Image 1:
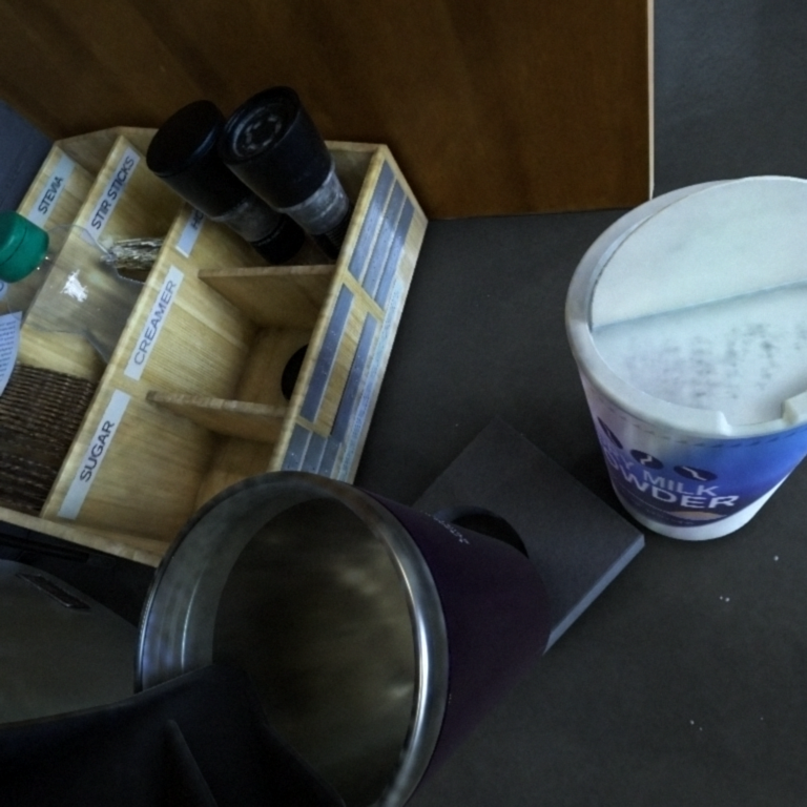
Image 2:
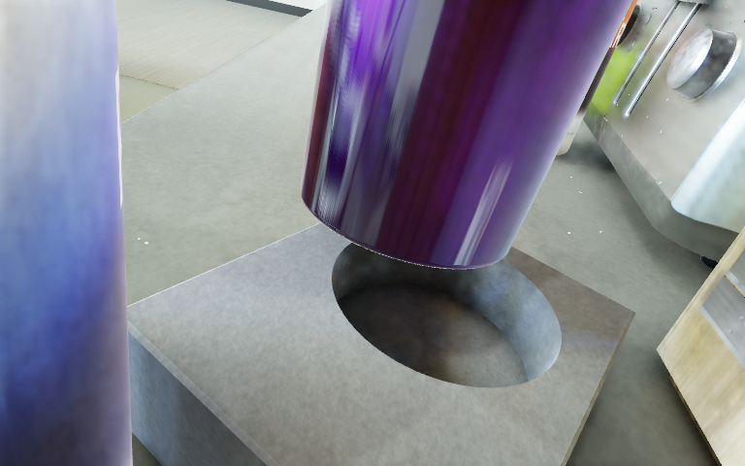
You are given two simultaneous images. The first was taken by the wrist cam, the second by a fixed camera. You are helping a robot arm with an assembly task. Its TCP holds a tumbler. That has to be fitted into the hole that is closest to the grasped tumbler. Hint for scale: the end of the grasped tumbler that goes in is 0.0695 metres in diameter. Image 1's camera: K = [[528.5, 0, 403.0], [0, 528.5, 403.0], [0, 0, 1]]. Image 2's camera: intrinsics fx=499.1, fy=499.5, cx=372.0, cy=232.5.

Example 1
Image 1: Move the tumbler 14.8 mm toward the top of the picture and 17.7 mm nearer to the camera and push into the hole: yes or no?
No. That move goes the wrong way. Tilt the tumbler's back end 6 degrees toward the top of the picture, pivoting on its leading end. Move the tumbler 14.8 mm toward the top of the picture and 17.7 mm further from the camera. Then slide it straight in.
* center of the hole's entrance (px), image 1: (463, 572)
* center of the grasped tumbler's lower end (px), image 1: (481, 608)
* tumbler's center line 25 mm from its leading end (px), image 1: (463, 612)
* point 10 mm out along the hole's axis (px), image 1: (457, 570)
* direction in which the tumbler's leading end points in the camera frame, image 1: [0.44, 0.27, 0.85]
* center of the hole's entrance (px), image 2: (446, 294)
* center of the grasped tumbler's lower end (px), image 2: (404, 214)
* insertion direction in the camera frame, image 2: [-0.22, 0.83, 0.51]
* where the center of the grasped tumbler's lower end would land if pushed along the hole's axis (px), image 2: (392, 254)
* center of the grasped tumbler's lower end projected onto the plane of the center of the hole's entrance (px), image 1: (490, 610)

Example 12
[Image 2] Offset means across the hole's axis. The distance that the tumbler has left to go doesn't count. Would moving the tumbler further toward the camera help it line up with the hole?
Yes

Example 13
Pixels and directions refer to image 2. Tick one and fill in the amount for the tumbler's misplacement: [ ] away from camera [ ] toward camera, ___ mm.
Away from camera, 11.1 mm

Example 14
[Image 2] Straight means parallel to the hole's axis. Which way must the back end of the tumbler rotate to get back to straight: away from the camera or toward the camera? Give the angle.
Toward the camera, 6°

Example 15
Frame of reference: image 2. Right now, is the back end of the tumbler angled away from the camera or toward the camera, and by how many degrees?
Away from the camera, 6 degrees
